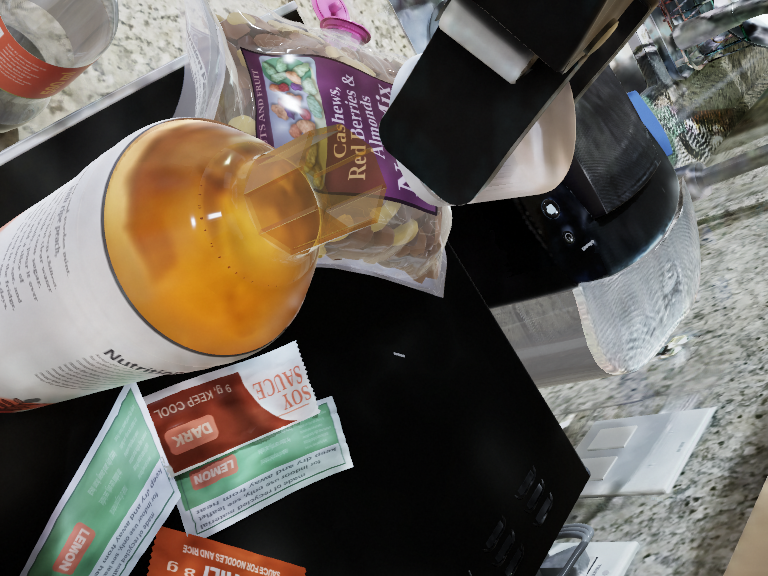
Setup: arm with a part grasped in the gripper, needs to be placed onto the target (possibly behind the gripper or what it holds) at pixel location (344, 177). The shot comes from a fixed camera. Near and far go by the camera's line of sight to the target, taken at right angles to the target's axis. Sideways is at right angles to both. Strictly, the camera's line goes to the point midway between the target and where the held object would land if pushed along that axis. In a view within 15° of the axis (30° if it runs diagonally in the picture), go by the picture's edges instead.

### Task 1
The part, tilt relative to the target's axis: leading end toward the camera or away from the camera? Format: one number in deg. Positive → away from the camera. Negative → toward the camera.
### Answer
-3
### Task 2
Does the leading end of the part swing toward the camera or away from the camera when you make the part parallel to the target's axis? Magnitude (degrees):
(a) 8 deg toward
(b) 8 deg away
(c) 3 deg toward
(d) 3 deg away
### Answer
d
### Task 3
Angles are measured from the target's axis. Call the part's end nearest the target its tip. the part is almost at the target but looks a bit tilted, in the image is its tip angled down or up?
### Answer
its tip is angled up.
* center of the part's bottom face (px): (435, 130)
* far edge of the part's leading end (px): (472, 112)
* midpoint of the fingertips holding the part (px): (466, 145)
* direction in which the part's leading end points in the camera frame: [-0.78, 0.06, 0.62]
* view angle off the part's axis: 56 deg
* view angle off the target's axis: 46 deg
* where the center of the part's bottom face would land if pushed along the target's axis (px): (342, 174)
